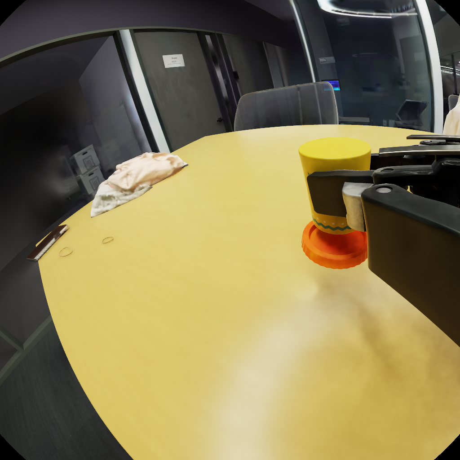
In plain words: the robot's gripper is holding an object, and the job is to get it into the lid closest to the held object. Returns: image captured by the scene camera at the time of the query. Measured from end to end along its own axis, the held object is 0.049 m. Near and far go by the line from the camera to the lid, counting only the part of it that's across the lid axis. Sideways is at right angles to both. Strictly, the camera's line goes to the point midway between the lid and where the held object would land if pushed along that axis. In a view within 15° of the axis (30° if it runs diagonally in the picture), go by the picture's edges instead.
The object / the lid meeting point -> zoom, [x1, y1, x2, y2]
[260, 140, 420, 300]
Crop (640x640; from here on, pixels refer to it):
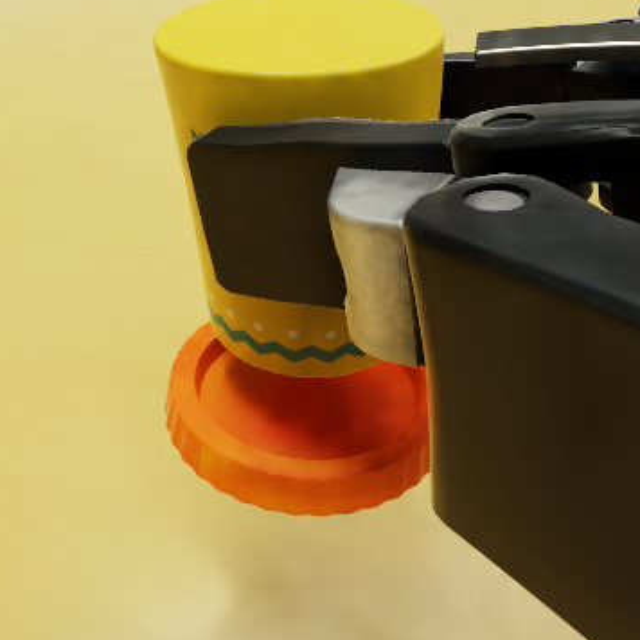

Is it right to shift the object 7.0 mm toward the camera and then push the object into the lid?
Yes. It's already straight, so go ahead.

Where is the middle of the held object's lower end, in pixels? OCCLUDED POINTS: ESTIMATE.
[310, 313]

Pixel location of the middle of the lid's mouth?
[310, 375]

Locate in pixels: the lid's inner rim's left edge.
[196, 368]

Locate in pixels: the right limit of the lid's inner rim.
[424, 383]

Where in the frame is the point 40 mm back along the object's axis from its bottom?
[302, 82]

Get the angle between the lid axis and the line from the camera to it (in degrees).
52°

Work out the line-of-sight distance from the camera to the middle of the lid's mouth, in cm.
14.5 cm

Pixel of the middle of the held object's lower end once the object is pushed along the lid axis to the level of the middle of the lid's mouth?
[308, 349]
